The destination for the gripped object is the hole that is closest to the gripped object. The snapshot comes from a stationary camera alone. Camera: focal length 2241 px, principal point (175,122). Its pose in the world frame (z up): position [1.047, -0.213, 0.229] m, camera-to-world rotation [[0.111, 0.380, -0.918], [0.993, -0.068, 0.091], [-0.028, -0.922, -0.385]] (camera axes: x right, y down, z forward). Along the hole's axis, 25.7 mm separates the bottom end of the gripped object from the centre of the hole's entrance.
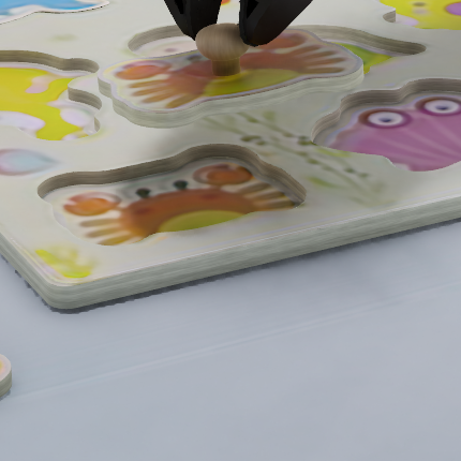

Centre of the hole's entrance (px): (169,191)
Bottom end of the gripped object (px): (228,83)
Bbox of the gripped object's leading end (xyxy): [101, 42, 361, 127]
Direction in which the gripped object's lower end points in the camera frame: [0.10, 0.94, 0.33]
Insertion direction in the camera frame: [0.03, 0.92, 0.39]
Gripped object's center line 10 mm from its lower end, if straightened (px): (227,43)
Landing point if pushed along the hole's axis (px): (230,181)
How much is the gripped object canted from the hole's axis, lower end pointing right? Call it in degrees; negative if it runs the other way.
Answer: 4
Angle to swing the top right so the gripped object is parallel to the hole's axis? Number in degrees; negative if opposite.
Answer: 4
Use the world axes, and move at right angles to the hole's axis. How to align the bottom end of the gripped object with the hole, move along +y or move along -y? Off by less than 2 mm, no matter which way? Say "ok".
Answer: -y
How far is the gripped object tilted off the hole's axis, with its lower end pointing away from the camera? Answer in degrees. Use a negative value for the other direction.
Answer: -3
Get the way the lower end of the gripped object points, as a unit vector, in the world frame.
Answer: [0.06, 0.06, -1.00]
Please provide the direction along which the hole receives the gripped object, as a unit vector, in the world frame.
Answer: [0.00, 0.00, -1.00]
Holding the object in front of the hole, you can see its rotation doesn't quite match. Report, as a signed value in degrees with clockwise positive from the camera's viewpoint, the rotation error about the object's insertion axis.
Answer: +3 degrees
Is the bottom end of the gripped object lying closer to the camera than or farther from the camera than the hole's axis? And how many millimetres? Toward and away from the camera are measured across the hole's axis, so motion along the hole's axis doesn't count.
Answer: Farther, 5 mm
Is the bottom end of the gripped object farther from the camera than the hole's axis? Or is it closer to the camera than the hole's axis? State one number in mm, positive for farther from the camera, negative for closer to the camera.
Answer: 5
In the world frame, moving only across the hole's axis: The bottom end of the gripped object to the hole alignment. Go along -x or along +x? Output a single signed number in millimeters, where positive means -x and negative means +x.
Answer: -3
